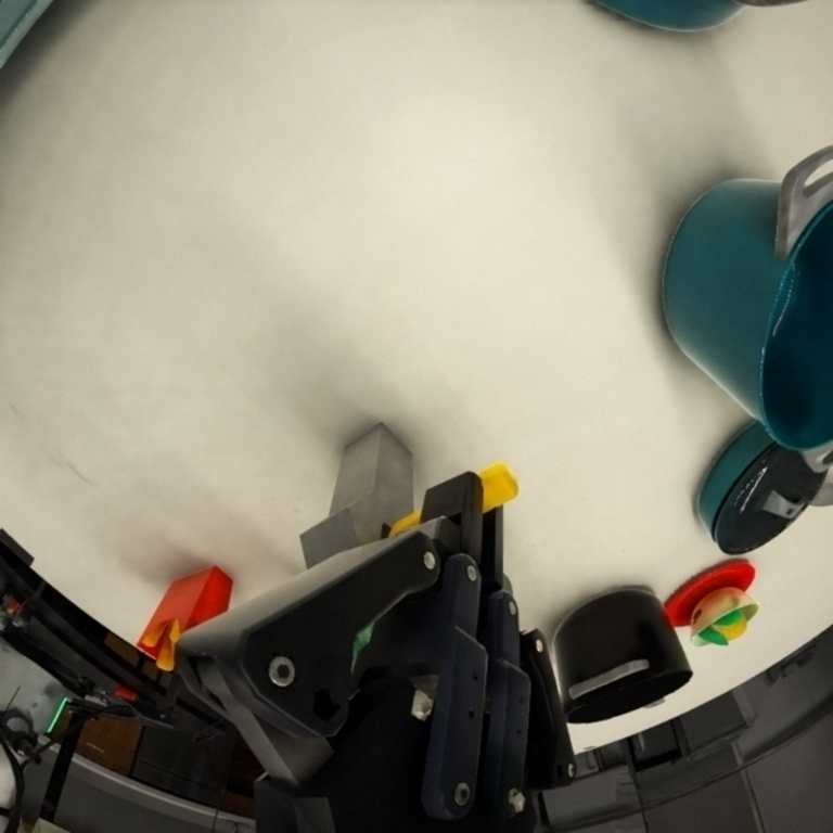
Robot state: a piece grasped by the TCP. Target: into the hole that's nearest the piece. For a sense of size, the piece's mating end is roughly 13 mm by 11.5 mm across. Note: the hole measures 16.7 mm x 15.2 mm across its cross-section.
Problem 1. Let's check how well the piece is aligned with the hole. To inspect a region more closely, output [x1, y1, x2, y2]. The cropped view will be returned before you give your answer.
[330, 490, 440, 600]
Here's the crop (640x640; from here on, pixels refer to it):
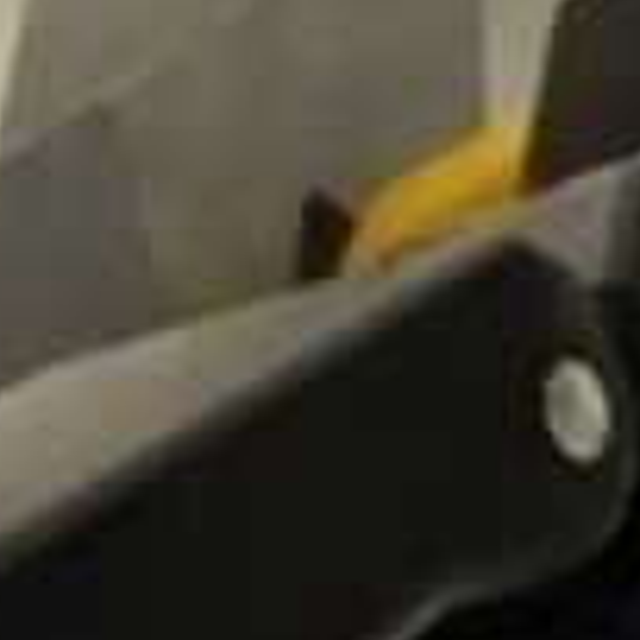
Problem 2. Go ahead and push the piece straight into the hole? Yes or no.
No. Twist the piece 19.5° anticlockwise, as seen from its back end. Then push it straight in.
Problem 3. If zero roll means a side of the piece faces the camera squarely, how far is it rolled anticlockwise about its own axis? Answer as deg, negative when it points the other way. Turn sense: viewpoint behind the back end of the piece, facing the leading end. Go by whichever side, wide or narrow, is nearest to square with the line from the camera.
20.3
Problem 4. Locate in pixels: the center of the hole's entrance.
(366, 322)
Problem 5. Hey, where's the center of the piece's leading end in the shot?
(382, 304)
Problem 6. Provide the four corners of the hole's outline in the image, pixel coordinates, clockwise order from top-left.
(299, 171), (437, 290), (435, 474), (286, 357)
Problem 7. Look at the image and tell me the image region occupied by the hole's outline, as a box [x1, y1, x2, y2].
[286, 171, 437, 474]
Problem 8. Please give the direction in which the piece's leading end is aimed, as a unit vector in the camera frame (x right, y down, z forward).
[-0.79, 0.54, 0.29]
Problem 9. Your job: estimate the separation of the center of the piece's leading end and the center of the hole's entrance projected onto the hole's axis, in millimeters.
2 mm
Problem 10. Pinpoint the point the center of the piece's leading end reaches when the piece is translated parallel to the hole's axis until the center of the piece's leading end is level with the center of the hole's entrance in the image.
(363, 314)
